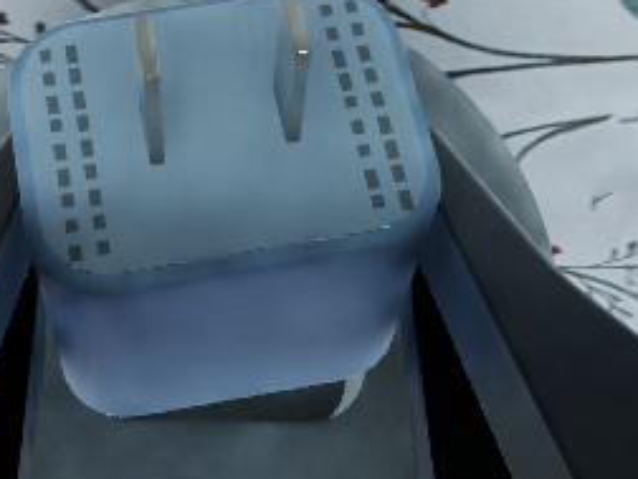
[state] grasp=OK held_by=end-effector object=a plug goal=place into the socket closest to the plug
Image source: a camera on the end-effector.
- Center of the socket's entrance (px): [219, 308]
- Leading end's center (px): [216, 283]
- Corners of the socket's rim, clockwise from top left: [79, 199], [361, 201], [366, 423], [72, 419]
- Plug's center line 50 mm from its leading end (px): [220, 62]
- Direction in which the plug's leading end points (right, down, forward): [0.02, 0.49, 0.87]
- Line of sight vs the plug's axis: 22.1 deg
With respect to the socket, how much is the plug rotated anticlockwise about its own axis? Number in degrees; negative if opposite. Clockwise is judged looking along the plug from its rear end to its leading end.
11.1
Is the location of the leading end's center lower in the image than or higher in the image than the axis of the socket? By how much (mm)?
Lower, 0.2 mm
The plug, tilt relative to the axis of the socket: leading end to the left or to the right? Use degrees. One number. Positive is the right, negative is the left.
-0.7
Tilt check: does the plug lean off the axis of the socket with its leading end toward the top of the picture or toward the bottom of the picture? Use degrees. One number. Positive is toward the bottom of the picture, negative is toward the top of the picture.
14.5
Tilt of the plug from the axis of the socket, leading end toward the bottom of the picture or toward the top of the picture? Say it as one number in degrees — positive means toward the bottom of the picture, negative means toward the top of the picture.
14.5
